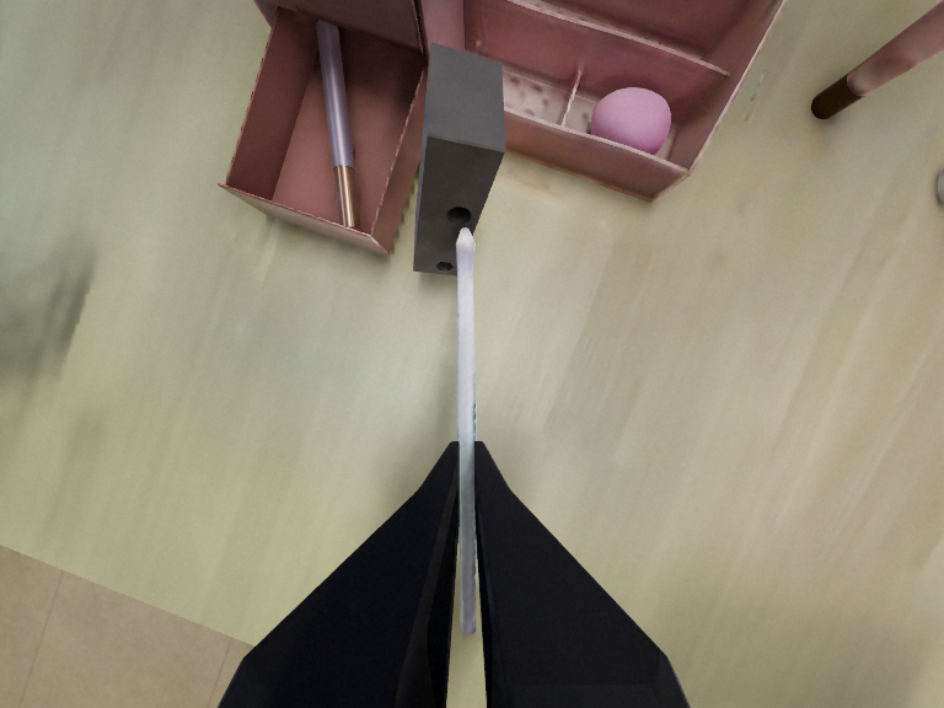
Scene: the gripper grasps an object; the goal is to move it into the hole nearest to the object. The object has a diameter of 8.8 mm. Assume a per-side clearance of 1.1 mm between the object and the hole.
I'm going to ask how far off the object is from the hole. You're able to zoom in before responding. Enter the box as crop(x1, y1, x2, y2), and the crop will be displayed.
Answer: crop(380, 170, 510, 300)
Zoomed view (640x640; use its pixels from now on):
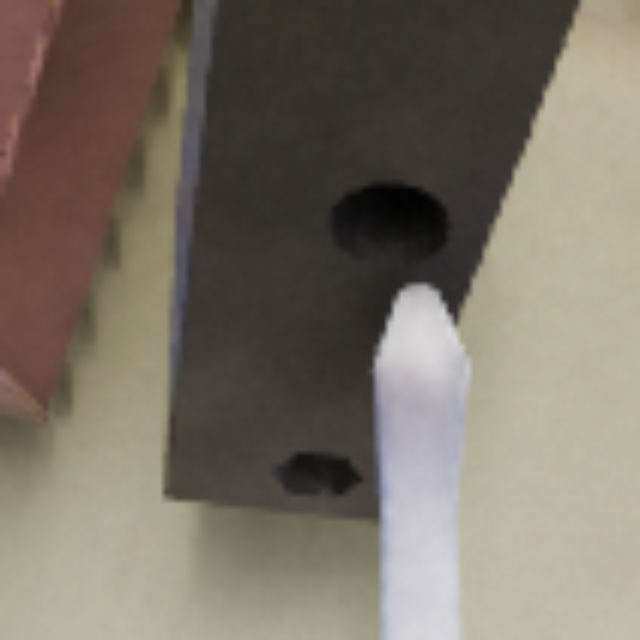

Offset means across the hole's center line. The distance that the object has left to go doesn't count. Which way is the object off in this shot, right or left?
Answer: It's off to the right.

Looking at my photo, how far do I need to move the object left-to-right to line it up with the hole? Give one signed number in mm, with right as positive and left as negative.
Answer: -2.6 mm

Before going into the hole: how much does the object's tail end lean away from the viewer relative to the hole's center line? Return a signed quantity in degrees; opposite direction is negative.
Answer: -4

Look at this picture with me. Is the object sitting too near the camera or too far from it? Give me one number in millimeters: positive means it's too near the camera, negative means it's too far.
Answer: -6.8 mm

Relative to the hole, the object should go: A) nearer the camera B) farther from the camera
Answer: A
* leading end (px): (418, 298)
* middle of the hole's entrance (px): (389, 226)
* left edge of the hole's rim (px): (328, 225)
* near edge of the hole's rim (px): (389, 182)
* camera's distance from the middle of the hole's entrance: 14.7 cm
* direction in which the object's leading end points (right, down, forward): [-0.01, -0.95, 0.32]
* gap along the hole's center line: 2.4 mm
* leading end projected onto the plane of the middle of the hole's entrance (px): (418, 276)
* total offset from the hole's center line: 7.3 mm
